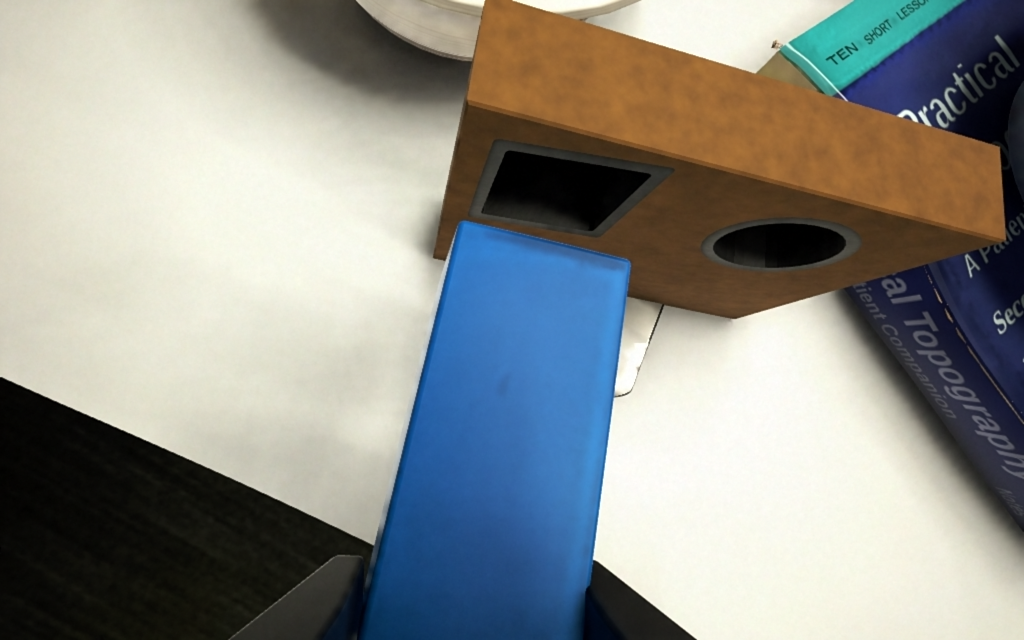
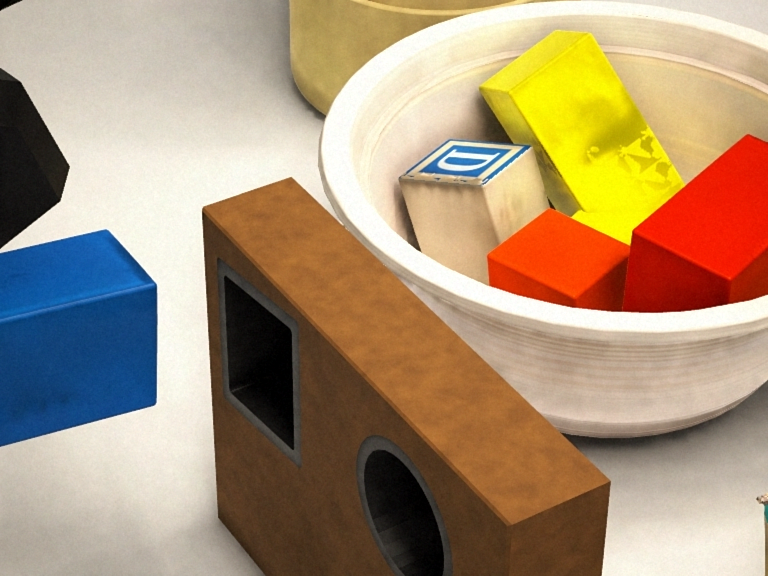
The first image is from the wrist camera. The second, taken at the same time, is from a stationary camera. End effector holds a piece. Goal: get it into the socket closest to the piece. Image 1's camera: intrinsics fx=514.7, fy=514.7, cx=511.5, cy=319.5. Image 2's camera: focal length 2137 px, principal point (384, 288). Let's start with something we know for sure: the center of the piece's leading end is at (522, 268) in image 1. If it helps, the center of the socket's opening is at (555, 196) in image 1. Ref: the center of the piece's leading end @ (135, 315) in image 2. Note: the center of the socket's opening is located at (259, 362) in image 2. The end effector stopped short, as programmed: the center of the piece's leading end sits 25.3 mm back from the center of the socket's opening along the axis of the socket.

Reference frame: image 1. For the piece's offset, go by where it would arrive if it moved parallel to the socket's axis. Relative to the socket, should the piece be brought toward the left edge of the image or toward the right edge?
It should be brought toward the right edge.
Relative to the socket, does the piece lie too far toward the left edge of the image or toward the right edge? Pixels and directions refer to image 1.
It lies too far toward the left edge.
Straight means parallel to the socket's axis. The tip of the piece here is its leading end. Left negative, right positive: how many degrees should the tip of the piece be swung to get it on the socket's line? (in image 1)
-3°
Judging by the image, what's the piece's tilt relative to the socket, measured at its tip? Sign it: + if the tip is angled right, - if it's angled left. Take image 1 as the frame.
3°
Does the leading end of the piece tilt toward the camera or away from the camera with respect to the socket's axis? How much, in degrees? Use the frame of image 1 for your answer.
Away, 5°
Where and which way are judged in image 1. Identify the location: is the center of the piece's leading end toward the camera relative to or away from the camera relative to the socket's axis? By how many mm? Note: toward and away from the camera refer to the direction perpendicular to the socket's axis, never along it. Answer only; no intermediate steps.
Toward, 19.0 mm
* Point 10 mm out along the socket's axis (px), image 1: (550, 235)
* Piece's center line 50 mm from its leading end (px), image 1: (465, 545)
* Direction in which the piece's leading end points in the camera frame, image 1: [0.19, -0.94, 0.29]
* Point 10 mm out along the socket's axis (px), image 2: (219, 377)
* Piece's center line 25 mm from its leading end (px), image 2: (25, 342)
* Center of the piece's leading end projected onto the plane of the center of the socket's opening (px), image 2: (237, 279)
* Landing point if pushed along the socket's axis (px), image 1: (538, 151)
